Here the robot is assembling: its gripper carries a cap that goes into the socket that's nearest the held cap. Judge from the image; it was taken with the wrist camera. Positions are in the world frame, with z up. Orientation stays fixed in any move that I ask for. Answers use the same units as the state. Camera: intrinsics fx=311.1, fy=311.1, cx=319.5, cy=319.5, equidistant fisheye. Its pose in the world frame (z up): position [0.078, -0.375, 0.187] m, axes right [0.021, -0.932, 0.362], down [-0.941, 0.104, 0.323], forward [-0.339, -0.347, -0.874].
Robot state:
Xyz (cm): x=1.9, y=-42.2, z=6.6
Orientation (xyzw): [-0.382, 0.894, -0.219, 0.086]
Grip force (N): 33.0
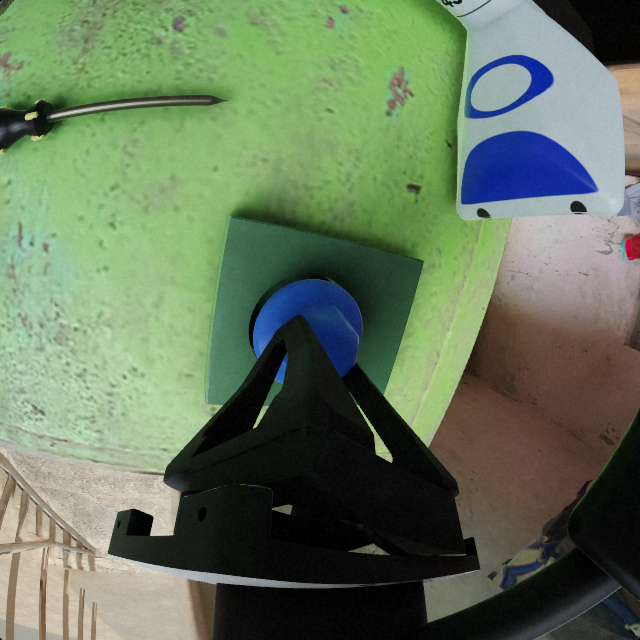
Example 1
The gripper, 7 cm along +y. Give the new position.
x=1.9, y=-35.2, z=6.6

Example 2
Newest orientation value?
[-0.382, 0.894, -0.219, 0.086]

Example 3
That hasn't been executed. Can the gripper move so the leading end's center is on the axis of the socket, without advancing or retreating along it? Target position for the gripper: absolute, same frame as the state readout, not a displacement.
x=1.7, y=-42.4, z=6.6
